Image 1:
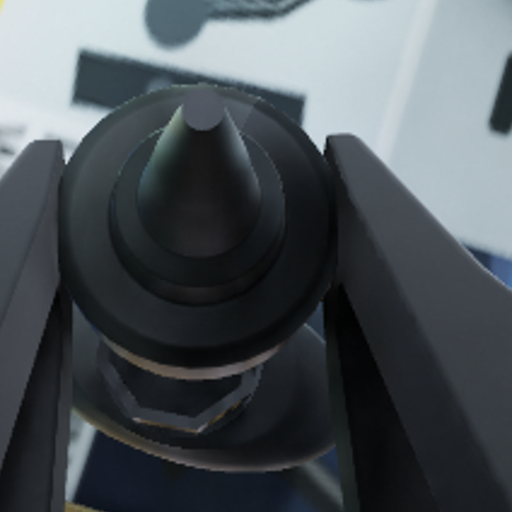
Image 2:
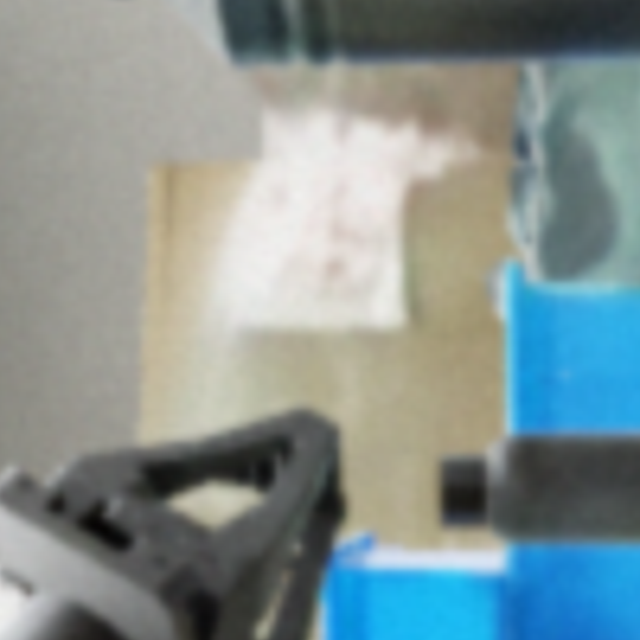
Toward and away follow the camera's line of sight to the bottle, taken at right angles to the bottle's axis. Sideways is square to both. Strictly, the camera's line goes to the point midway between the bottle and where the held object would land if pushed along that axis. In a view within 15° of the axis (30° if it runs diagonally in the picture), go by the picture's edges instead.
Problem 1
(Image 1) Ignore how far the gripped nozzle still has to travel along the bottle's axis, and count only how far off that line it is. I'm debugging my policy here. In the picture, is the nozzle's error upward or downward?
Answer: Upward

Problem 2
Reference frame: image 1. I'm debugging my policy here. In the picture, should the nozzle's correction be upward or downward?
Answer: Downward

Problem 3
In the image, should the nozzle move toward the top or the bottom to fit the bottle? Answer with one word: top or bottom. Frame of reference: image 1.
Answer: bottom

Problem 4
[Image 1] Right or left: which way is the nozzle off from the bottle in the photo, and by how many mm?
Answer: Right, 2.2 mm

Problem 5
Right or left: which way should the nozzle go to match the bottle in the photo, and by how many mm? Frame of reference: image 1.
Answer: Left, 2.2 mm

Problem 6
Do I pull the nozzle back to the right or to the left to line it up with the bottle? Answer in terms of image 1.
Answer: left
